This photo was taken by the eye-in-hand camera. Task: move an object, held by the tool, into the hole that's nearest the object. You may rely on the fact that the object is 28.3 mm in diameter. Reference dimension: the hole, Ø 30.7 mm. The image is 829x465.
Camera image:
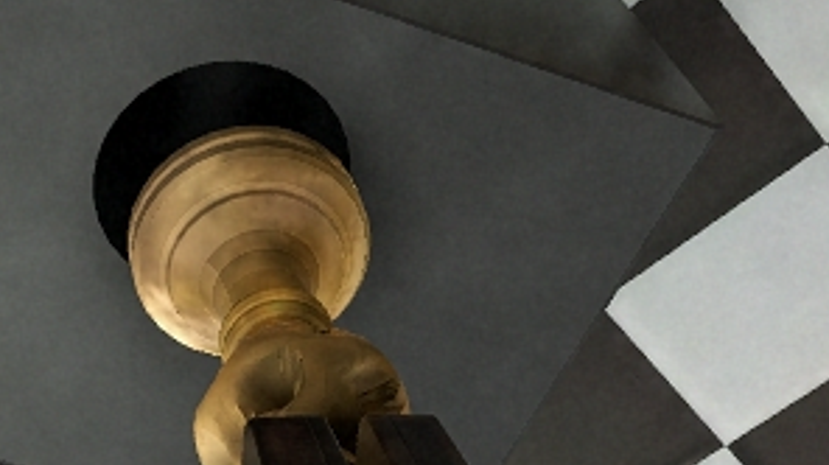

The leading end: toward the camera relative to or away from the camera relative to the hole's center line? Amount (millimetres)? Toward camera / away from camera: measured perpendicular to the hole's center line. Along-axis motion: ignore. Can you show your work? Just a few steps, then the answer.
Leading end at (243,229), hole at (221,180)
Gap along the axis ≈ 0.7 mm
Pushed straight in, it lands at (242,226)
Its miss has a component of 50.2 px away from the camera
Scale that way ≈ 7.2 px/mm
Offset = 50.2 / 7.2 = 7.0 mm
=> away, 7.0 mm
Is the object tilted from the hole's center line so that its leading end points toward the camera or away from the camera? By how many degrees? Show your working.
If it were straight, the object would be seen about 31° from end-on
It's seen about 29° from end-on
Its back end leans 31 - 29 = 2° toward the camera, so its leading end points away from the camera
=> away, 2 degrees
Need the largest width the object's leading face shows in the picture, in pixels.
237 px
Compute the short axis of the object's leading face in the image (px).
203 px
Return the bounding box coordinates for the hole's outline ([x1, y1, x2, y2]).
[92, 60, 349, 291]
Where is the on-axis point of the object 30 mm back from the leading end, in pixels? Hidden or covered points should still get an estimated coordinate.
(284,361)
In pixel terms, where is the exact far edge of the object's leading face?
(271,324)
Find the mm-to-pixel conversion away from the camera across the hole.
7.3
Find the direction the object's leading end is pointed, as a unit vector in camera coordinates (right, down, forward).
[-0.03, -0.57, 0.82]
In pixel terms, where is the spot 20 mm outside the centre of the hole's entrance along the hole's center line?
(246,267)
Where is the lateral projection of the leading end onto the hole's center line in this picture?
(222,183)
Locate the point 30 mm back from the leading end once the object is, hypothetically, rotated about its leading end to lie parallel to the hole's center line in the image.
(284,368)
